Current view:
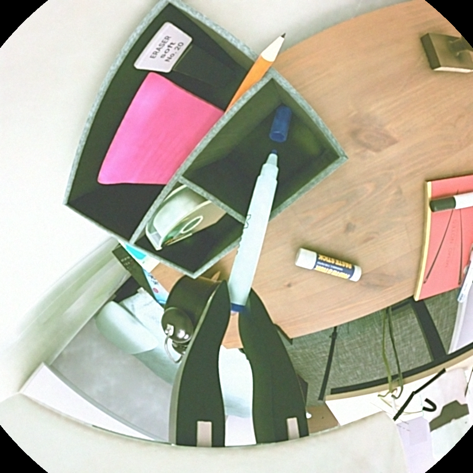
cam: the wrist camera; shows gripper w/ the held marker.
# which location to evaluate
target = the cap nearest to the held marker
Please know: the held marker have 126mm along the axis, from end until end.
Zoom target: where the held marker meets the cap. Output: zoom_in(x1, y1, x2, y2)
zoom_in(230, 110, 330, 210)
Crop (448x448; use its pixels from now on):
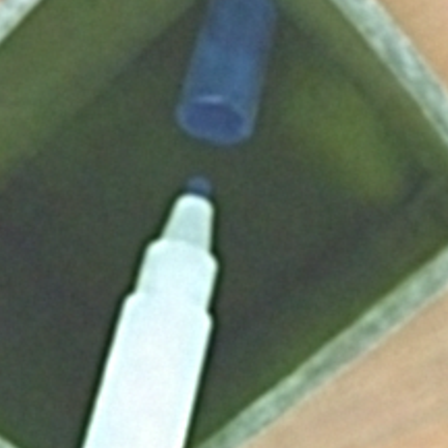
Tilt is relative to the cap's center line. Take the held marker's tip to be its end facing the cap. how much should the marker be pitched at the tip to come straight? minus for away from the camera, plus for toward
+3°
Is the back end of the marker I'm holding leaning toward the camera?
Yes.
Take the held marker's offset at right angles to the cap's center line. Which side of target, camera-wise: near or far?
Near.
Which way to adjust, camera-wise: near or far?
Far.
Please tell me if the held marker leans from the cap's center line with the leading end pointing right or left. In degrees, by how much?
1° left
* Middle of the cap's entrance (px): (214, 121)
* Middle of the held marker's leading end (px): (200, 181)
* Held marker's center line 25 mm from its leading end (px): (172, 294)
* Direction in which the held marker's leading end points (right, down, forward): [0.27, -0.94, 0.20]
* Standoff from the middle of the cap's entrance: 18.7 mm
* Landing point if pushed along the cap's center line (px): (220, 105)
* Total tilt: 3°
